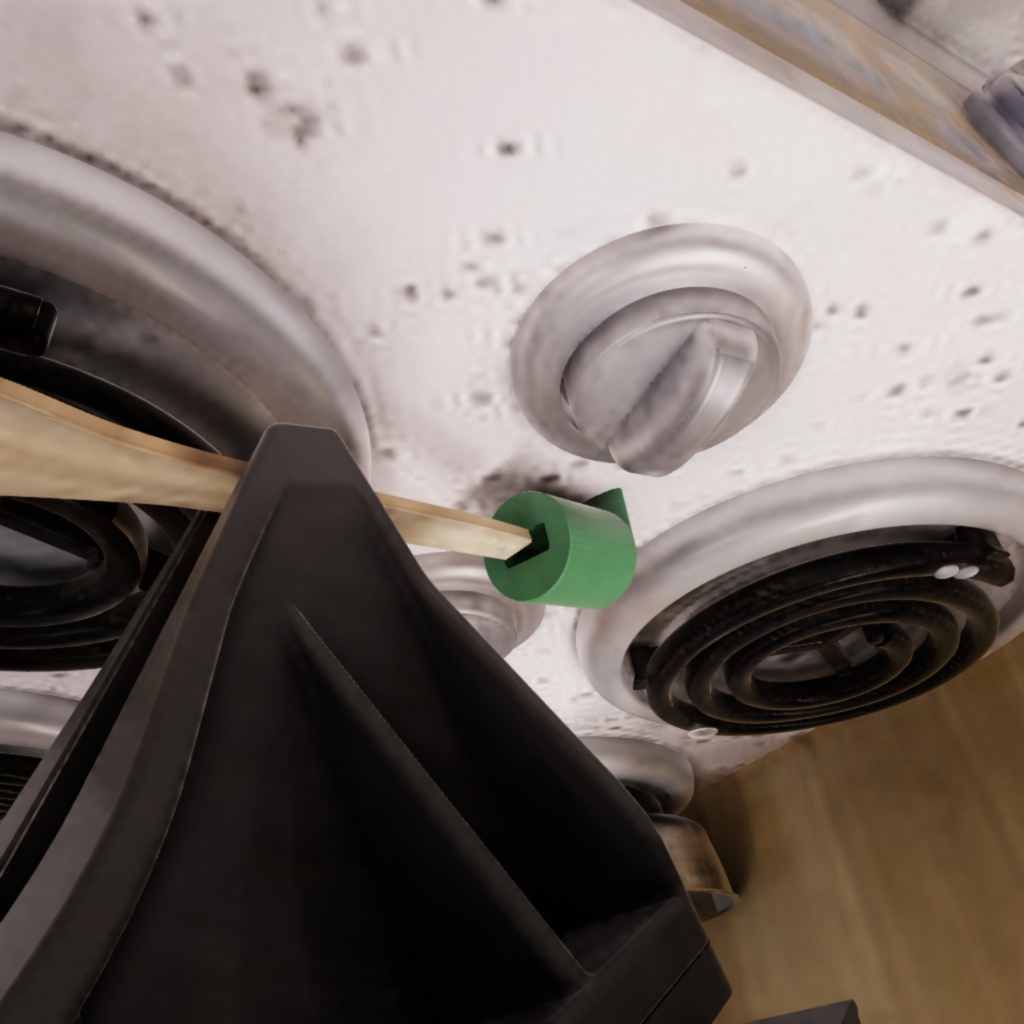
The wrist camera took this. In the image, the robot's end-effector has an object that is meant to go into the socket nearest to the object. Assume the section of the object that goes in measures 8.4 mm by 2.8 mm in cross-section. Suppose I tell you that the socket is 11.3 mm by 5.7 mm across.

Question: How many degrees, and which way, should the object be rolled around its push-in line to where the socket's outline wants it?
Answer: 8° clockwise.

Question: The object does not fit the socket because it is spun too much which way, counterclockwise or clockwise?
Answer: counterclockwise
